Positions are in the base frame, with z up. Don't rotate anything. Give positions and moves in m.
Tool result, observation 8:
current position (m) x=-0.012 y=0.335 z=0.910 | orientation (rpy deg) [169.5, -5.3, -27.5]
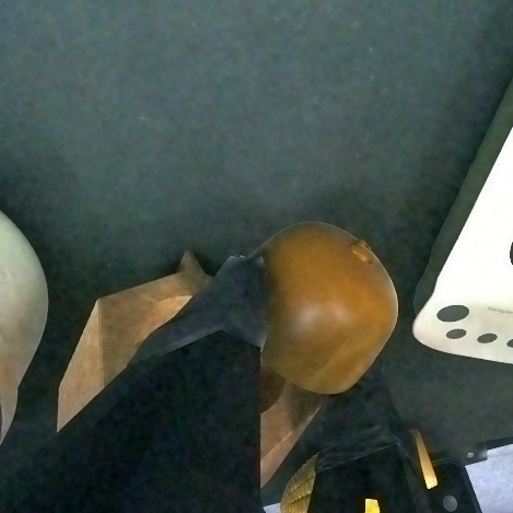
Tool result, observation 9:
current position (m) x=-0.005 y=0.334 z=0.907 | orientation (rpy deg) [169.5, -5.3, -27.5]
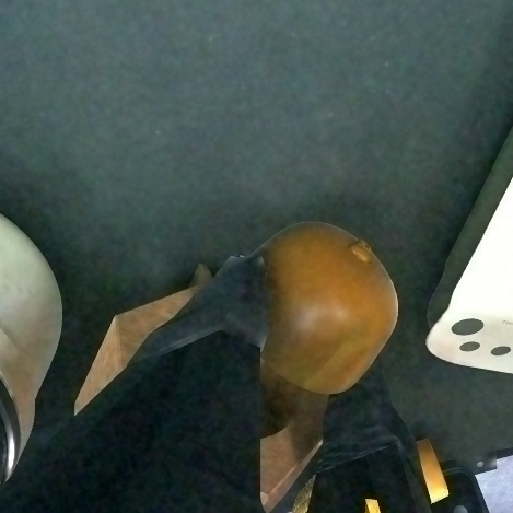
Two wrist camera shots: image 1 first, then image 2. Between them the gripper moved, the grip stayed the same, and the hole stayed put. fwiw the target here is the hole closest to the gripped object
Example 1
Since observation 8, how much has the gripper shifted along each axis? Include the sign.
x=0.007 y=-0.001 z=-0.003
